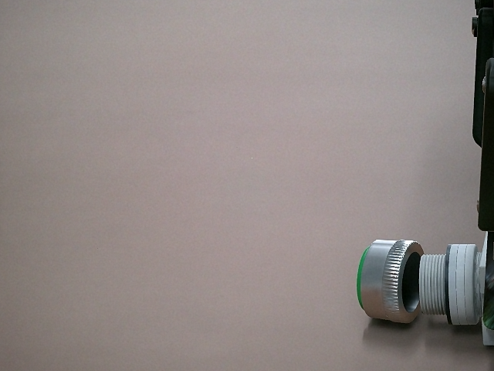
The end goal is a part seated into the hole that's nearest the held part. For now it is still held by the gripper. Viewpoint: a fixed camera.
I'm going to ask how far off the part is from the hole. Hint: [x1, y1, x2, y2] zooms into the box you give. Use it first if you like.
[360, 230, 490, 360]
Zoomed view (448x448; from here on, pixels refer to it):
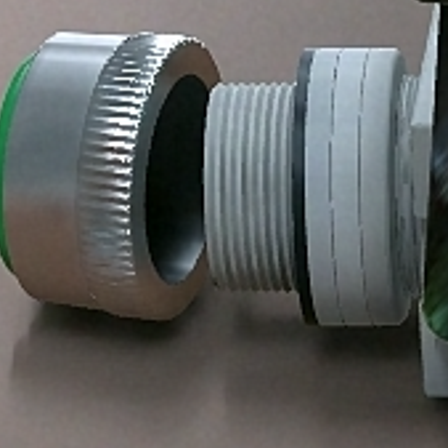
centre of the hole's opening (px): [181, 179]
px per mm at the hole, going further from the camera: 3.3
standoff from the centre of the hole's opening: 0.0044 m

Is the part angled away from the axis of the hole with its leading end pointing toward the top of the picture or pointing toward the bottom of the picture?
down

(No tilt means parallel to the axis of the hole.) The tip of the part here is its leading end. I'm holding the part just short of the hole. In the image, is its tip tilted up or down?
Down

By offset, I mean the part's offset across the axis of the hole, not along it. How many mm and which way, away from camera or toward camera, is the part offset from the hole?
1.7 mm toward the camera.

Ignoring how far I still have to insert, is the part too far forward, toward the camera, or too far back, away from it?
It's too far forward.
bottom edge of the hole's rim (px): [171, 285]

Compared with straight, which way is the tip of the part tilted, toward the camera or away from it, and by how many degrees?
Toward the camera, 12.2°

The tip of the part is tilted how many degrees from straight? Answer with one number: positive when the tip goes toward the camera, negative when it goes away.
+12.2°
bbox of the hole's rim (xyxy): [144, 73, 217, 284]
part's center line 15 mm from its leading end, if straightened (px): [358, 202]
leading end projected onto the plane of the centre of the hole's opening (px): [175, 183]
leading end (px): [216, 187]

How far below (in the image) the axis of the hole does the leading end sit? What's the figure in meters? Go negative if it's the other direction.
0.0005
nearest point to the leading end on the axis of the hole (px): [222, 183]
